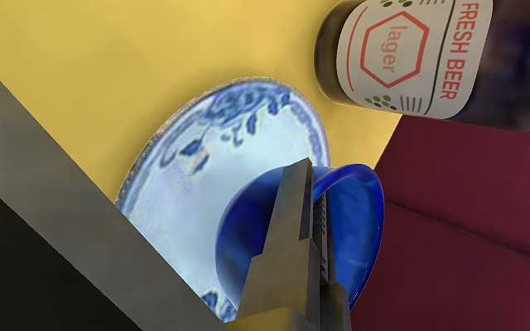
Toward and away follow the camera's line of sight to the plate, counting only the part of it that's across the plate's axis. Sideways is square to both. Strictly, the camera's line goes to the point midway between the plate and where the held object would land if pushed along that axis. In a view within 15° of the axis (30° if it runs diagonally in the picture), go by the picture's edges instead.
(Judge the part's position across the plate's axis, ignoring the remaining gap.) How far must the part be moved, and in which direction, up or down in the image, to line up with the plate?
1.2 mm down
